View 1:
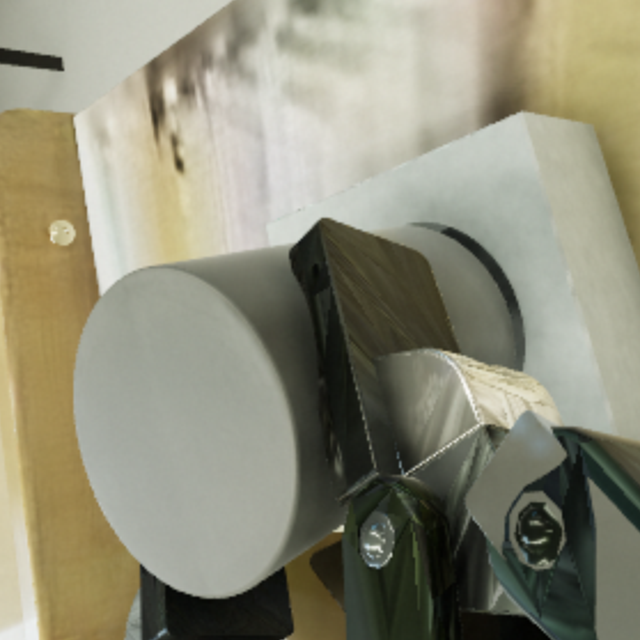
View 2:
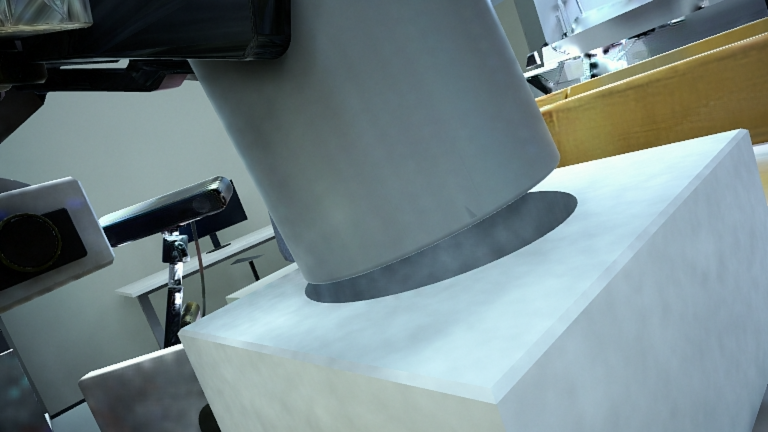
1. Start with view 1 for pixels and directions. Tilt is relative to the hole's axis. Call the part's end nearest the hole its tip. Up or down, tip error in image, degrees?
Up 5°
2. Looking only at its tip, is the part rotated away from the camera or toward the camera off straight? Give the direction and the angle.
Away from the camera, 4°
